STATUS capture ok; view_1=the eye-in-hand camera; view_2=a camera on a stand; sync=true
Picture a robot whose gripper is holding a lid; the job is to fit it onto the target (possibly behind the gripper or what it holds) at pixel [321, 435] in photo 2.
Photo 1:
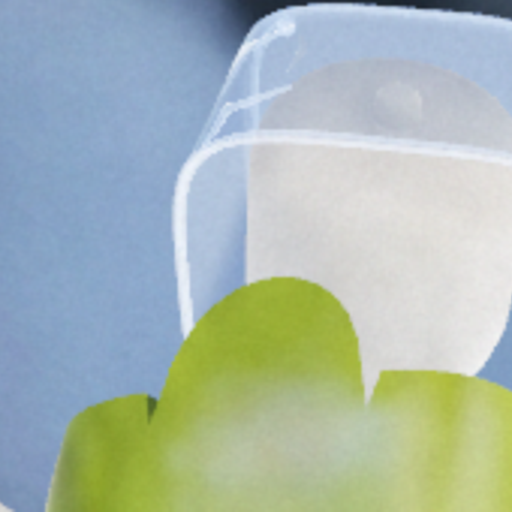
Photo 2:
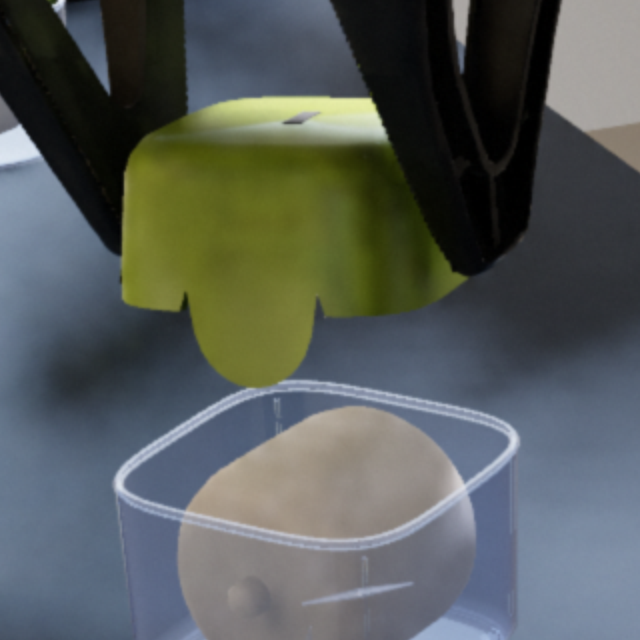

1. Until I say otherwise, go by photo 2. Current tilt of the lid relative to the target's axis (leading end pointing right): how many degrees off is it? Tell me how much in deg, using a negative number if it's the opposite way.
-1.4
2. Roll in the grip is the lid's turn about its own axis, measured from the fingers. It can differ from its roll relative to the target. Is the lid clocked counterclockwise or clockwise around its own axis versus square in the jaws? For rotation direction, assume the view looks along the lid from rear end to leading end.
counterclockwise
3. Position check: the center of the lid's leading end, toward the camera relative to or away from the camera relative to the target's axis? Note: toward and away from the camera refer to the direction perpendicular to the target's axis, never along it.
toward
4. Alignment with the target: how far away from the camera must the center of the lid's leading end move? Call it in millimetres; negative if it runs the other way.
2.3
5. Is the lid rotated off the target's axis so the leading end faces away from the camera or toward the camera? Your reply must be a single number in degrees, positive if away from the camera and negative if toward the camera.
-9.3
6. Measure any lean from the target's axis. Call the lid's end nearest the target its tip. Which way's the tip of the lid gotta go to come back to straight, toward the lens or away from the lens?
Away
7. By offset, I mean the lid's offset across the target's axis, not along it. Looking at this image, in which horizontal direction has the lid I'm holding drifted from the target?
To the left.
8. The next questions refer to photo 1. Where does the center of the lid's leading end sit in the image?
(346, 422)
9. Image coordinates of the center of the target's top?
(368, 331)
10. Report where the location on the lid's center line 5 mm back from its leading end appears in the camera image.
(343, 472)
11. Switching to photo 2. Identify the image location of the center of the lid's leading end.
(309, 348)
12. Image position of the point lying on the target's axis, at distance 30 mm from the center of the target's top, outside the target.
(309, 225)
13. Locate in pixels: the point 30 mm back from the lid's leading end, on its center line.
(302, 123)
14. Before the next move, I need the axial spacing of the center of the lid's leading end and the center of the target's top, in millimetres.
13.6 mm
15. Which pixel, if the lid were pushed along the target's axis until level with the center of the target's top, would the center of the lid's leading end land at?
(314, 442)
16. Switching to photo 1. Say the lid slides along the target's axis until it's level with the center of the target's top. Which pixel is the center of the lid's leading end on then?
(364, 314)
